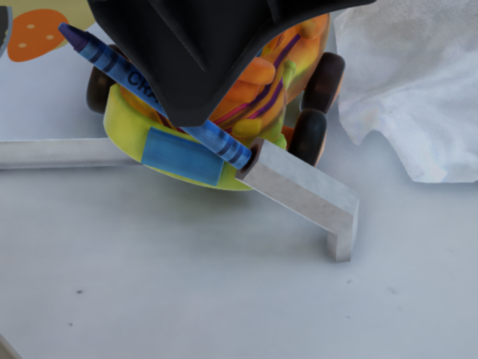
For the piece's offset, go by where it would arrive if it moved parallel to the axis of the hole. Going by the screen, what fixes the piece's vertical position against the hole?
Bring it higher
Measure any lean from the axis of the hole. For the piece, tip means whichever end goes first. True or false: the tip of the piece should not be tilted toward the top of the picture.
False
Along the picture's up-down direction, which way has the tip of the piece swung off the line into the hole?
Downward
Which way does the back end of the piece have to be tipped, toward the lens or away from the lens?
Away from the lens
